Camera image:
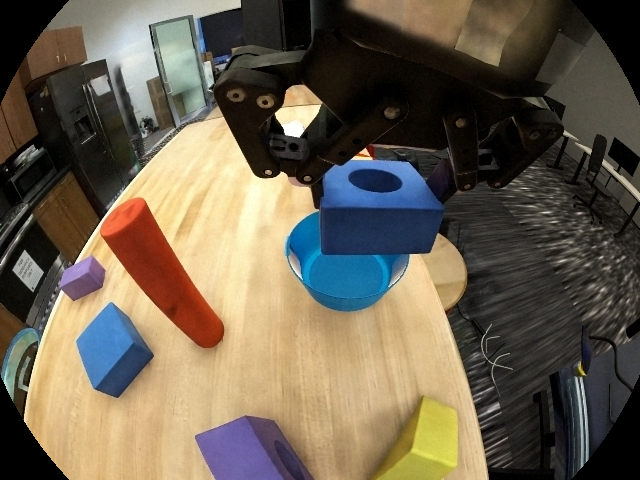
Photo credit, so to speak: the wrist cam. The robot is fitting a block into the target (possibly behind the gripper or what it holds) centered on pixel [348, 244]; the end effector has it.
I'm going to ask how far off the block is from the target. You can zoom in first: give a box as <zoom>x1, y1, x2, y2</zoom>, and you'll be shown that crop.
<zoom>210, 190, 470, 450</zoom>
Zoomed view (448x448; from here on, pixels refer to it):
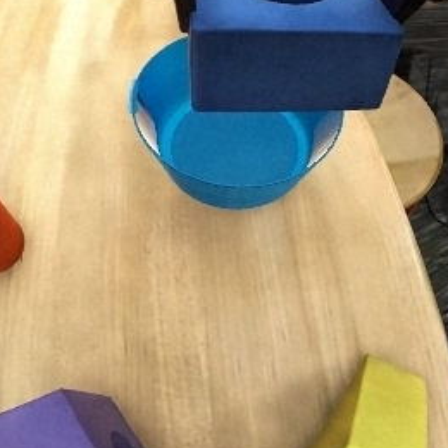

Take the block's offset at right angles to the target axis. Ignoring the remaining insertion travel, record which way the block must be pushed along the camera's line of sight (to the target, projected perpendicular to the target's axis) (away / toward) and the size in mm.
Away, 16.9 mm

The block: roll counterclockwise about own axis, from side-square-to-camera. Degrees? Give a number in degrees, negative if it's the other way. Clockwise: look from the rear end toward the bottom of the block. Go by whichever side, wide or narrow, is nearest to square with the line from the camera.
14

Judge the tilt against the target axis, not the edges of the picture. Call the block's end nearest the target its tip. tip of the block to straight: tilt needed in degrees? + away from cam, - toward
+7°

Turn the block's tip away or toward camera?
away

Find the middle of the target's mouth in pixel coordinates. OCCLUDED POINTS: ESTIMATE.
(239, 94)

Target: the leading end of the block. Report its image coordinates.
(274, 55)

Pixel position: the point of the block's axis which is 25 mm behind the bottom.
(280, 6)

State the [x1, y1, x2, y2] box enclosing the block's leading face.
[187, 13, 381, 115]

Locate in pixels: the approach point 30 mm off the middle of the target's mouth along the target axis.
(242, 54)

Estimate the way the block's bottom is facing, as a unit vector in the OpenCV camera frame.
[0.01, 0.78, 0.63]

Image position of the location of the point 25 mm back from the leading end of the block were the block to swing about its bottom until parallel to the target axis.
(280, 10)

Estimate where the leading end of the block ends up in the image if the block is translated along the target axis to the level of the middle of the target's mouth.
(264, 120)
